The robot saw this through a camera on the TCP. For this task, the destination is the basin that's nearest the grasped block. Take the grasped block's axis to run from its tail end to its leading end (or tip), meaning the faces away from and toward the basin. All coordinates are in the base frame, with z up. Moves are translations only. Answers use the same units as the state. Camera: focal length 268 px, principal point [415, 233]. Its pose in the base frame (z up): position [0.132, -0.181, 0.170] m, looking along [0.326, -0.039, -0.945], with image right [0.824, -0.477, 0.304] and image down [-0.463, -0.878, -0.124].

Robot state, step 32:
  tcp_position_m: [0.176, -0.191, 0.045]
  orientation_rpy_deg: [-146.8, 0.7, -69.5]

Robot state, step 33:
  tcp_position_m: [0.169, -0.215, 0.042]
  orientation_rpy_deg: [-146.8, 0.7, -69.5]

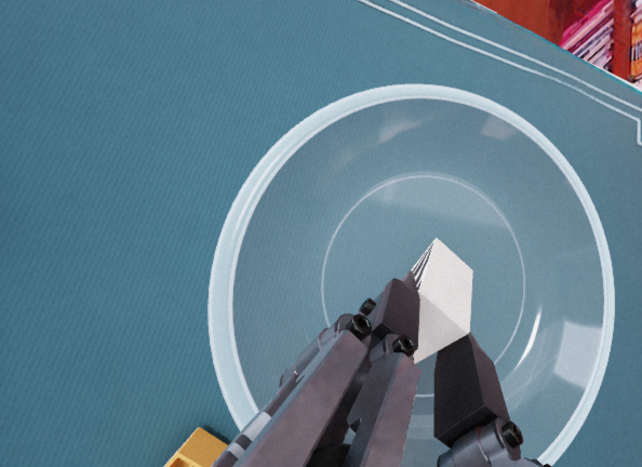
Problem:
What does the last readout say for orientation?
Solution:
[-146.8, 0.7, -69.5]

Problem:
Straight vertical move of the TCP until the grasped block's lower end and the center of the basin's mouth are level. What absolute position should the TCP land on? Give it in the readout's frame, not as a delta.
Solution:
[0.169, -0.215, 0.039]

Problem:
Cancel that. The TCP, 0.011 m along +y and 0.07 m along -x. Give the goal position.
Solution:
[0.099, -0.204, 0.042]

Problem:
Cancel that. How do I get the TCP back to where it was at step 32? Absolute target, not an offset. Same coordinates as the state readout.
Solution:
[0.176, -0.191, 0.045]
